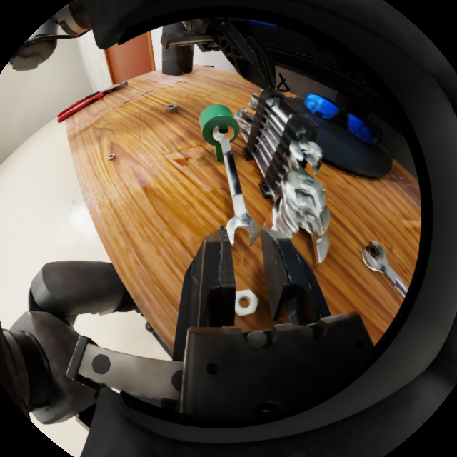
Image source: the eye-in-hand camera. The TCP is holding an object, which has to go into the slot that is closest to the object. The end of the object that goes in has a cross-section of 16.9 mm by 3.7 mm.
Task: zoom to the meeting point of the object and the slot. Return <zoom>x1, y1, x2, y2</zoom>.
<zoom>180, 90, 280, 190</zoom>
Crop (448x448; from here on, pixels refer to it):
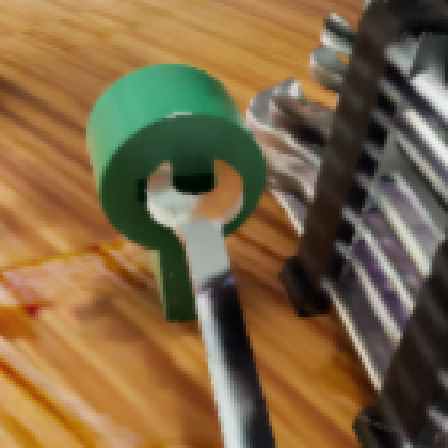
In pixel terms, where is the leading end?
(190, 166)
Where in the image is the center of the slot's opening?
(184, 186)
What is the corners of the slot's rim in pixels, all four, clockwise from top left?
(136, 180), (232, 171), (231, 193), (136, 202)
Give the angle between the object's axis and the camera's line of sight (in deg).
39.9°
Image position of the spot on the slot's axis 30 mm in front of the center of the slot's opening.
(219, 279)
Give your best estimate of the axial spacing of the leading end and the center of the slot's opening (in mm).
1.5 mm
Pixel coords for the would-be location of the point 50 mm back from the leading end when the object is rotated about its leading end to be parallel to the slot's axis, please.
(258, 340)
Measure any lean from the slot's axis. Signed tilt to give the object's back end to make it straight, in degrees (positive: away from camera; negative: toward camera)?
-7.2°
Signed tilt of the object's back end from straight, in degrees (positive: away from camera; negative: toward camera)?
+7.2°
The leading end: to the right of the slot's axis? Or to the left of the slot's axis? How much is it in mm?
Right, 2.3 mm
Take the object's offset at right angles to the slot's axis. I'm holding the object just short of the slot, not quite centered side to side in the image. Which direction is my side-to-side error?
Rightward.
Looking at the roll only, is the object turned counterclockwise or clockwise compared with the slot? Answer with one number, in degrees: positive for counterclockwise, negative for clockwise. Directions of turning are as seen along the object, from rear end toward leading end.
3.1
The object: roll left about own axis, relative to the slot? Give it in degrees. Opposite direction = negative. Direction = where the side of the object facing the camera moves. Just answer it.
3.1
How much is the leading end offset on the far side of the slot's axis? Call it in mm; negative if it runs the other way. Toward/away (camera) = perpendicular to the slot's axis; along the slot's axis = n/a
-4.8
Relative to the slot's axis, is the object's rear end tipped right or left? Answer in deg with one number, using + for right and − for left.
-6.1
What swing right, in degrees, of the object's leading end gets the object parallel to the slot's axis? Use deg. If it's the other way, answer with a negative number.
-6.1
